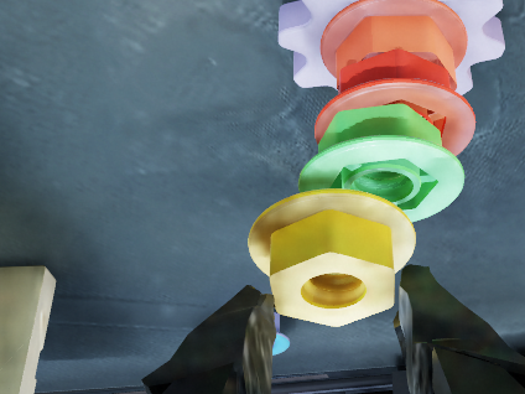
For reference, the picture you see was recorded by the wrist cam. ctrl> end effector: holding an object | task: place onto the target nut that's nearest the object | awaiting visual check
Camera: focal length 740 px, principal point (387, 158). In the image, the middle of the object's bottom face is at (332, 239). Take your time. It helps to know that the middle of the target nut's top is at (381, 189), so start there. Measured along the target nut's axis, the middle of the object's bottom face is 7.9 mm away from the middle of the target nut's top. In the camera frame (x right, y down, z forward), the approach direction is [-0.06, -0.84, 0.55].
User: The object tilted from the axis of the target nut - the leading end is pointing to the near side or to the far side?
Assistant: far side
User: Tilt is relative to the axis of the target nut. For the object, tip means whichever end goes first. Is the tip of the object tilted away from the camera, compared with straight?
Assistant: Yes
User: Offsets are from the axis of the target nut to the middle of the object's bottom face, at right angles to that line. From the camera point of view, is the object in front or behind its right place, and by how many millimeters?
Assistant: Behind, 6 mm
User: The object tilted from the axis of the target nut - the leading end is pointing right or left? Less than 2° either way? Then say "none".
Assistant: none
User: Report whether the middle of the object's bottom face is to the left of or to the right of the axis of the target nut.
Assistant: left
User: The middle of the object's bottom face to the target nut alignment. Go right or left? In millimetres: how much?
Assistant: right, 11 mm
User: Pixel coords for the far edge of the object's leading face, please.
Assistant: (336, 285)
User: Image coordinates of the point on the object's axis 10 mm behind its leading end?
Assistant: (333, 280)
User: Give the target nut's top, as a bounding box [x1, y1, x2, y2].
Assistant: [298, 142, 465, 228]
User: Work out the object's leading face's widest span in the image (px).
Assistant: 166 px
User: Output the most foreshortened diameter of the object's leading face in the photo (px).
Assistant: 99 px
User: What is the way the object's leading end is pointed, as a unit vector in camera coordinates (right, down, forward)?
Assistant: [-0.07, -0.74, 0.67]
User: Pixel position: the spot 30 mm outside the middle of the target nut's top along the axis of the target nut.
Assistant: (390, 328)
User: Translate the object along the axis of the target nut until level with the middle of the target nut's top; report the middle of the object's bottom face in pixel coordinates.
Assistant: (331, 206)
